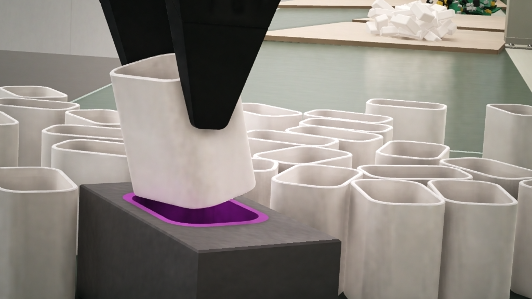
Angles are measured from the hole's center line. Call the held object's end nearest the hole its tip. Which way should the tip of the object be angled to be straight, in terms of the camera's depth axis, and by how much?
Toward the camera, 6°

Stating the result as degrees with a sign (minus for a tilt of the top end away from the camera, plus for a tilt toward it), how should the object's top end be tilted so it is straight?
-6°

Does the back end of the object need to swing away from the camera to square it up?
Yes

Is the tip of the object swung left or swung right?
It's swung right.

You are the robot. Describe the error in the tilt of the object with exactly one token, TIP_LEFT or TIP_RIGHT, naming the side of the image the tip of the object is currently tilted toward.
TIP_RIGHT

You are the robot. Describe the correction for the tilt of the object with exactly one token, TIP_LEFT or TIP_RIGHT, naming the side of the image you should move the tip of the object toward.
TIP_LEFT
